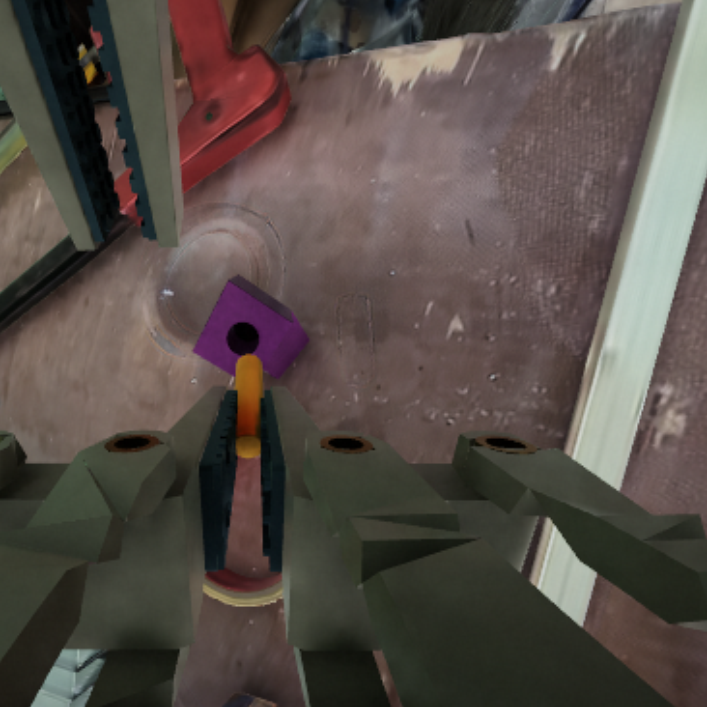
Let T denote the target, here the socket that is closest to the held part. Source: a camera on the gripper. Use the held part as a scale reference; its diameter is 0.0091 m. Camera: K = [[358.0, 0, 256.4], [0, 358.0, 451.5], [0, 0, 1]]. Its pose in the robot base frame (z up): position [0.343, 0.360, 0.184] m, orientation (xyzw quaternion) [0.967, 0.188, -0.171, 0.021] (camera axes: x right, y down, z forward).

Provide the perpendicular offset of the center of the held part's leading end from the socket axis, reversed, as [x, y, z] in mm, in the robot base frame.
[-4.1, 2.5, 3.2]

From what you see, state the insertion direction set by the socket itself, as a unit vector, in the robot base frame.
[-0.41, 0.38, -0.83]

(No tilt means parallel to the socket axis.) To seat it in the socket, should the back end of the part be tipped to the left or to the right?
left

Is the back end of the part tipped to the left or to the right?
right

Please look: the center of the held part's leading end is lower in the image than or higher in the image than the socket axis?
lower

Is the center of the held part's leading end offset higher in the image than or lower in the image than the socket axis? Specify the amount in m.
lower, 0.004 m

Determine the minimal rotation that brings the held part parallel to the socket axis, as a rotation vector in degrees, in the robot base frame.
[-13, -8, 3]

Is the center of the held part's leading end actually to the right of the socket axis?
yes

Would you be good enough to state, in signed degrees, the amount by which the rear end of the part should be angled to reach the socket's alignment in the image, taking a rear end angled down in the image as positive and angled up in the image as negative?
-15°

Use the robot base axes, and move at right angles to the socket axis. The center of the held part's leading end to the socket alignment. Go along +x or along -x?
-x

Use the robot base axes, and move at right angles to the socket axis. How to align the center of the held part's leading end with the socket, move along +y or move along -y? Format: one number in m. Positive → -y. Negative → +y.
-0.002

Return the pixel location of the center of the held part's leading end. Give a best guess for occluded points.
x=249, y=362

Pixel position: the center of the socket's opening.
x=243, y=339

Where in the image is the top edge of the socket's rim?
x=242, y=321

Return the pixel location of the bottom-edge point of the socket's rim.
x=243, y=355

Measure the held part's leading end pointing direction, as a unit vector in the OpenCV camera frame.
[-0.01, -0.70, 0.71]

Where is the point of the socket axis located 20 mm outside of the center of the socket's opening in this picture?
x=237, y=351

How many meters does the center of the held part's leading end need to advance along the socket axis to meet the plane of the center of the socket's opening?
Can't tell exactly from nearly end-on: roughly 0.005 to 0.021 m. A look from the side would settle it.

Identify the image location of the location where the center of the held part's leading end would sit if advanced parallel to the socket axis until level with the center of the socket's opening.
x=252, y=350

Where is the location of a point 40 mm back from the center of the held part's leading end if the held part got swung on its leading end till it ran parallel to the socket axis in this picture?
x=237, y=403

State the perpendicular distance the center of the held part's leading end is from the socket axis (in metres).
0.006 m
